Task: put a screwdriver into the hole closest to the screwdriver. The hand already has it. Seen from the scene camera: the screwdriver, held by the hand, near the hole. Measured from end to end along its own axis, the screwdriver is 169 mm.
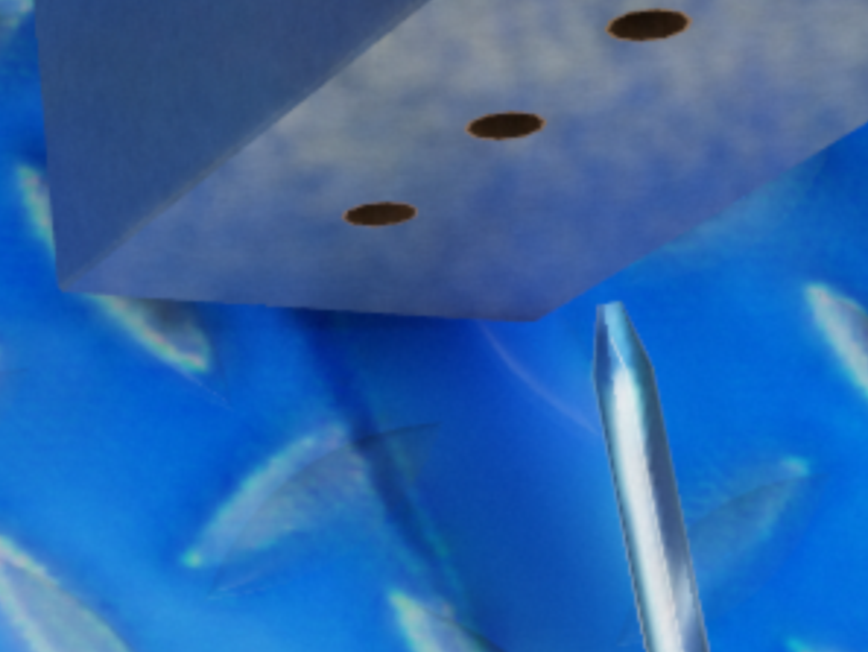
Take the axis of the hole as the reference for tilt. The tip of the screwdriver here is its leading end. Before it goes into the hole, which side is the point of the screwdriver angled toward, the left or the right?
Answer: It's angled toward the left.
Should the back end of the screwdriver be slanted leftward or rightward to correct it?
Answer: It should be slanted leftward.
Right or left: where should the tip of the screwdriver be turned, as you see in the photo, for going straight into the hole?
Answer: right
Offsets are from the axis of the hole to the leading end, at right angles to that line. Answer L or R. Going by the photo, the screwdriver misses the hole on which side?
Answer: R
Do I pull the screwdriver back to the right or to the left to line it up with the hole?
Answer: left
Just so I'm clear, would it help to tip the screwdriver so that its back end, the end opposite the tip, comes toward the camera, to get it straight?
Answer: Yes
